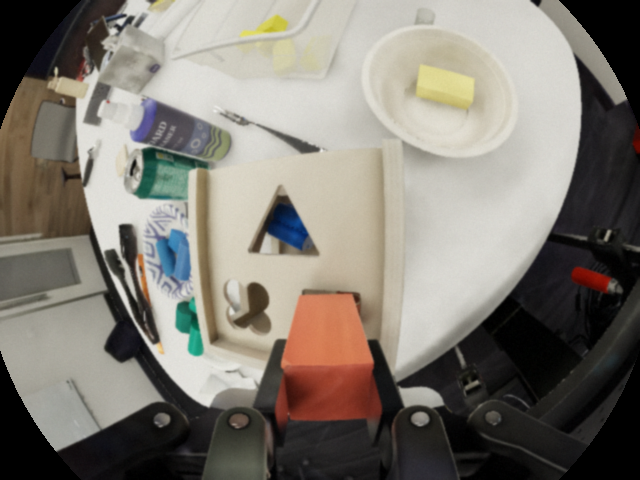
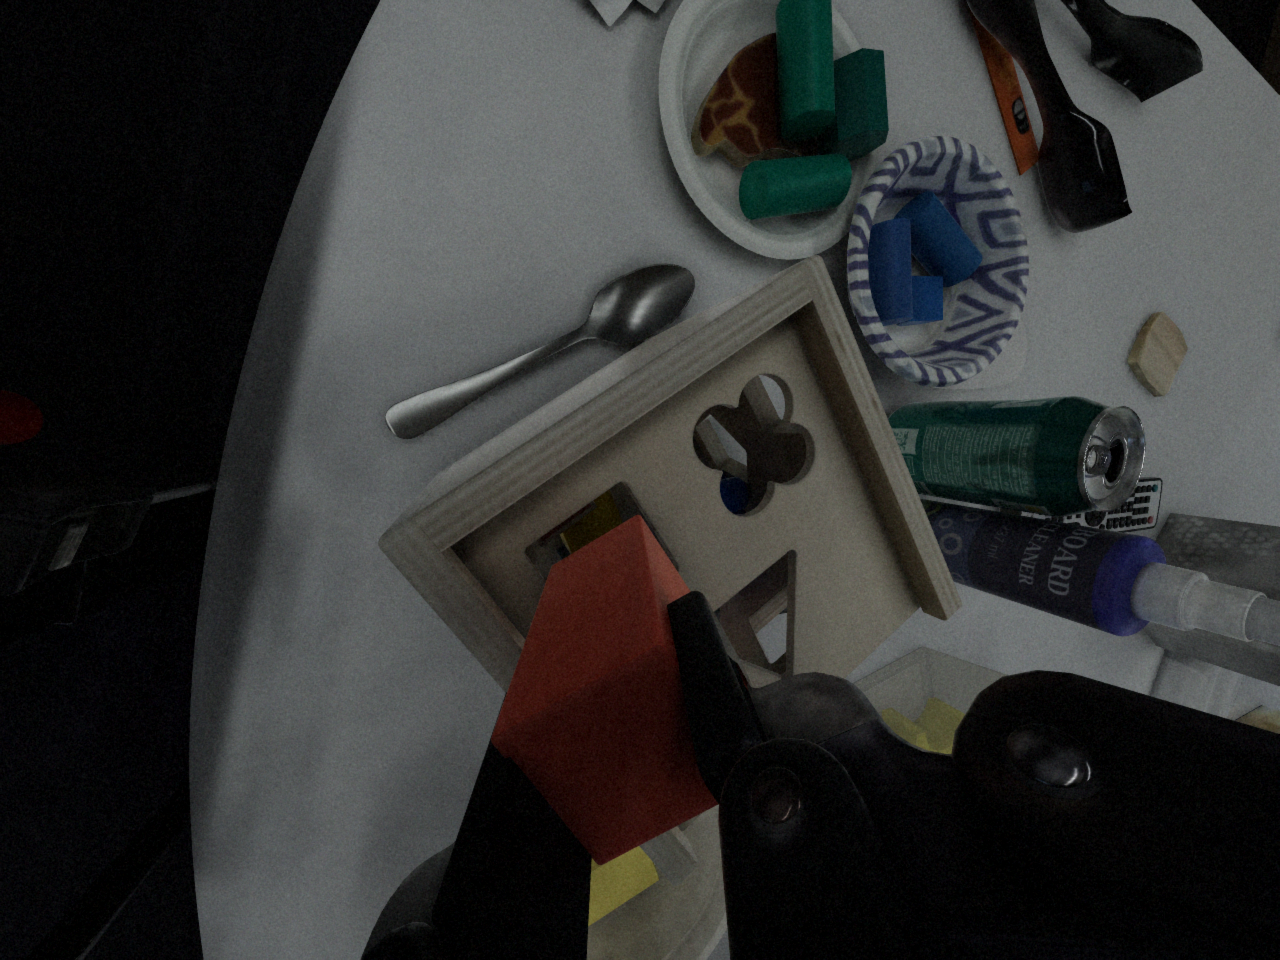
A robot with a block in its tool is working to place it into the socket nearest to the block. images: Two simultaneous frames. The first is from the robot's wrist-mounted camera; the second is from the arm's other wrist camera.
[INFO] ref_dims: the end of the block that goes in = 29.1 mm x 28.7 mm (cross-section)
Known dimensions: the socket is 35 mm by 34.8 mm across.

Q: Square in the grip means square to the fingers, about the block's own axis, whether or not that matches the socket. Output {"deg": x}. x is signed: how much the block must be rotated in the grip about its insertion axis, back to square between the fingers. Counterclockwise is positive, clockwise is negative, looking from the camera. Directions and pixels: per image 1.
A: {"deg": -2.2}

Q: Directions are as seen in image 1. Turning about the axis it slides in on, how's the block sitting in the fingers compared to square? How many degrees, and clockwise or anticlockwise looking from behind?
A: 2.2 degrees anticlockwise

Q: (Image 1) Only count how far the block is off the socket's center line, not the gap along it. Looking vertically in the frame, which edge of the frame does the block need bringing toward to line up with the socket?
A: The bottom edge

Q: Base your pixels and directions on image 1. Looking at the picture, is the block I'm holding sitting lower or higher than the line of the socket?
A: higher

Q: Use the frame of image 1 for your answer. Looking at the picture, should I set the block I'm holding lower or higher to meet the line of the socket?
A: lower

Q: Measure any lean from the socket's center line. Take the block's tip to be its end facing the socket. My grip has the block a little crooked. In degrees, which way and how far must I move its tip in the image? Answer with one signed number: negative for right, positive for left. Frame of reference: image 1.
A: -17.4°

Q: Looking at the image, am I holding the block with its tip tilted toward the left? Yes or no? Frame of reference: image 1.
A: Yes

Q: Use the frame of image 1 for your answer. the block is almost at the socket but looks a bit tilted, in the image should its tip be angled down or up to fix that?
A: its tip should be angled down.

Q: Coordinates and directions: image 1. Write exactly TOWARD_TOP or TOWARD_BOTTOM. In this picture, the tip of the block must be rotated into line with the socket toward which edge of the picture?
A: TOWARD_BOTTOM
